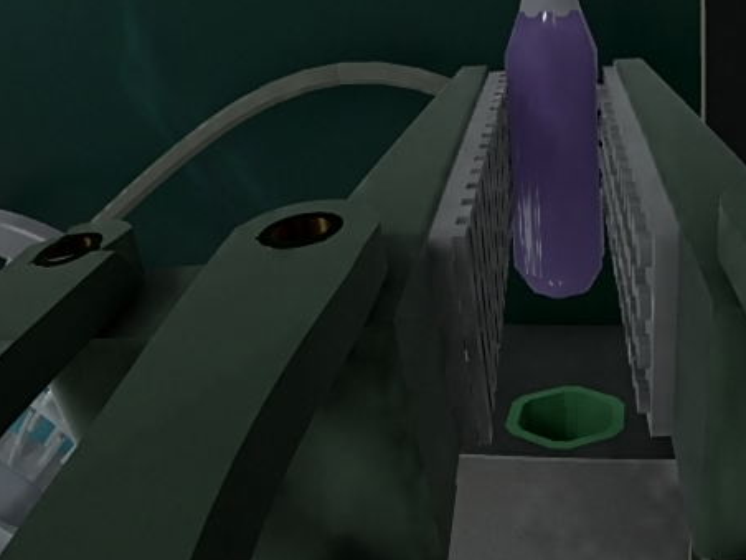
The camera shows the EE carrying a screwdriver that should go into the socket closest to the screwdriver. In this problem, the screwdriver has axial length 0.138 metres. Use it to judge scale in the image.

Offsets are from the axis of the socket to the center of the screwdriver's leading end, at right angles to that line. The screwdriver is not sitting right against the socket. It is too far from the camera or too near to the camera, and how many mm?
Too near to the camera, by 14 mm.
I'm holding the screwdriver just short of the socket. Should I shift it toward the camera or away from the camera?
I should shift it away from the camera.
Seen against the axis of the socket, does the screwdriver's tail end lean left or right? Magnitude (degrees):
1 degree left
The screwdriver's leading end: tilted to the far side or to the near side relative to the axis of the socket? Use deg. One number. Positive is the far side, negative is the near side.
5
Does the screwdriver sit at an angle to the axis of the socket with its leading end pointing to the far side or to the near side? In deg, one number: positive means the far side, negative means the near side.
5
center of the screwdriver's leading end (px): [561, 285]
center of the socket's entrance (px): [566, 415]
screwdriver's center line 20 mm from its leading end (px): [556, 177]
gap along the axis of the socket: 35 mm
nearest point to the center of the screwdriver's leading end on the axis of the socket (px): [559, 259]
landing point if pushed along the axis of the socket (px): [568, 451]
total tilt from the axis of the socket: 5 degrees
